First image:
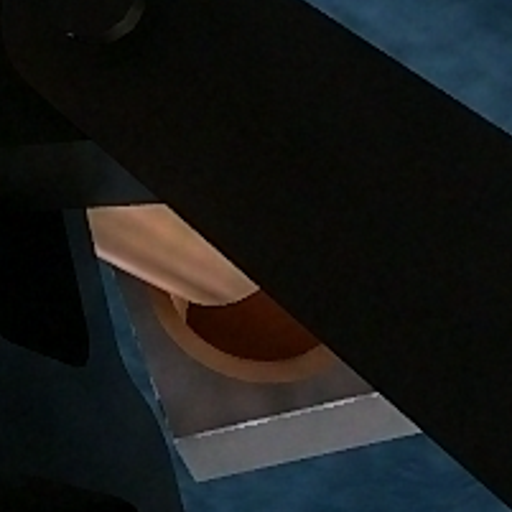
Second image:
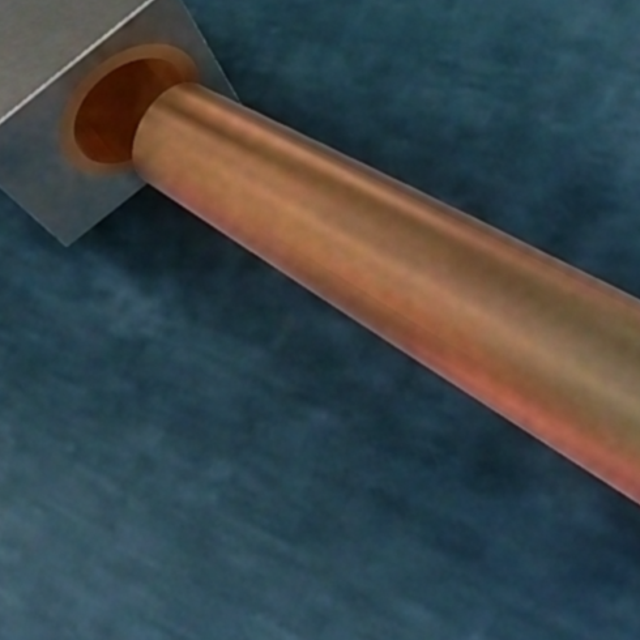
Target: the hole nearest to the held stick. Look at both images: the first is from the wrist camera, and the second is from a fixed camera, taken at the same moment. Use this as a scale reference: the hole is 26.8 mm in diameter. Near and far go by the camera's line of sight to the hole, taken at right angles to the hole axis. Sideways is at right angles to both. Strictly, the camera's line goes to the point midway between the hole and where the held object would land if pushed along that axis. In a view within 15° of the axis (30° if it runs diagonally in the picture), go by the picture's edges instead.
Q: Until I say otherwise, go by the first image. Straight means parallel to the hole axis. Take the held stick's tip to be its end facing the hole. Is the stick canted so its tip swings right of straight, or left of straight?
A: Right

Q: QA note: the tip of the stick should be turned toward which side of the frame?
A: Left

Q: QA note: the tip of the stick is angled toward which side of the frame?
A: Right

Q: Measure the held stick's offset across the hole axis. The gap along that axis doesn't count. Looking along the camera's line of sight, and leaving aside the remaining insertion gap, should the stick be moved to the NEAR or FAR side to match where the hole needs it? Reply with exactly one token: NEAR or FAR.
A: NEAR

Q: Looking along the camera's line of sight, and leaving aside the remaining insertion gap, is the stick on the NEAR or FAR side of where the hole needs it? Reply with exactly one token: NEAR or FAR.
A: FAR

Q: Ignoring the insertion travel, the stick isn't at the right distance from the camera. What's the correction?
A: Bring it closer to the camera.

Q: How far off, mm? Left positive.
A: 4.9 mm
